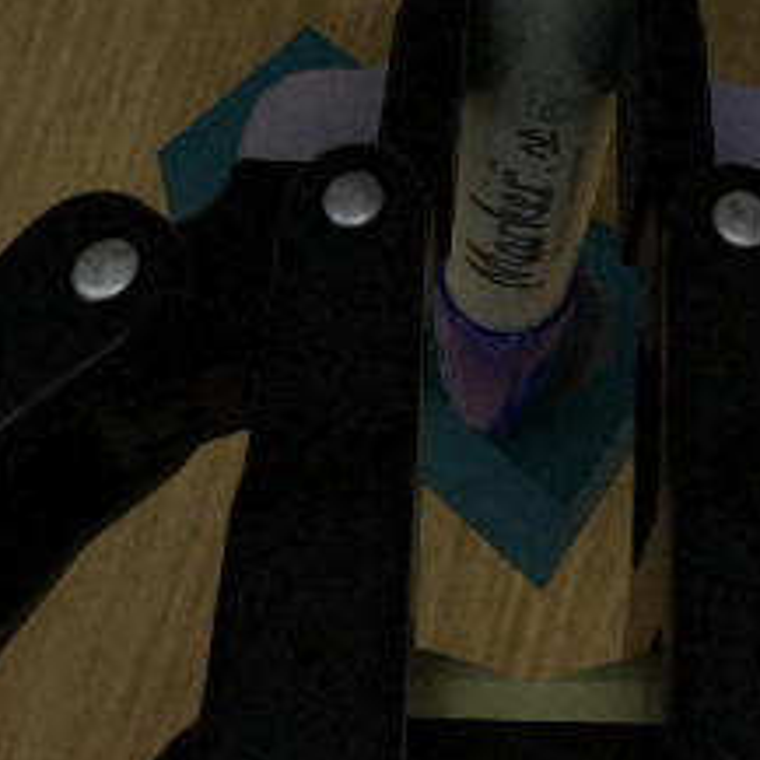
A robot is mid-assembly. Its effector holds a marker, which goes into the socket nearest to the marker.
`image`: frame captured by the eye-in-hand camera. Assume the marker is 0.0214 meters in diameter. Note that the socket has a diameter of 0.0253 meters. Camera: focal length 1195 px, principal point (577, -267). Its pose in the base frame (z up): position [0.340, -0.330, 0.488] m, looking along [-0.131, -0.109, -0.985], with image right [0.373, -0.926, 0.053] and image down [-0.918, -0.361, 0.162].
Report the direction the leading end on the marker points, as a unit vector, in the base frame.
[-0.81, -0.25, -0.53]
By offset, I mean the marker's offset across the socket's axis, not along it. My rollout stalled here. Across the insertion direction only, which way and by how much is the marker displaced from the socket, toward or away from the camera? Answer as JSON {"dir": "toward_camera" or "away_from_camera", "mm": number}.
{"dir": "toward_camera", "mm": 13.5}
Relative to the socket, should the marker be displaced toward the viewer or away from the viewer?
Away from the viewer
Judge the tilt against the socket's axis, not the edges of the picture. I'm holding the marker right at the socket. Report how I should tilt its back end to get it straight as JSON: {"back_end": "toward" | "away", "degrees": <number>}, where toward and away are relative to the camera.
{"back_end": "away", "degrees": 1.9}
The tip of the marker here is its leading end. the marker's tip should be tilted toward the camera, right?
yes
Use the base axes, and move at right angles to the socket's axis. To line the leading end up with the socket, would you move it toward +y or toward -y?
-y
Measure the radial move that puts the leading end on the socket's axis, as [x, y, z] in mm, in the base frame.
[8.2, -5.0, -11.0]
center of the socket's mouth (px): (533, 318)
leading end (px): (491, 384)
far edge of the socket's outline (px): (544, 251)
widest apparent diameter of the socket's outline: 143 px
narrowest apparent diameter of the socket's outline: 138 px
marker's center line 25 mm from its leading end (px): (500, 322)
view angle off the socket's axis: 24.9°
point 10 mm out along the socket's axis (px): (538, 292)
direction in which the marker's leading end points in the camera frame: [-0.10, 0.75, 0.65]
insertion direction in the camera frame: [-0.11, 0.77, 0.63]
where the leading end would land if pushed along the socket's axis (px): (490, 391)
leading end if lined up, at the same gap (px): (534, 311)
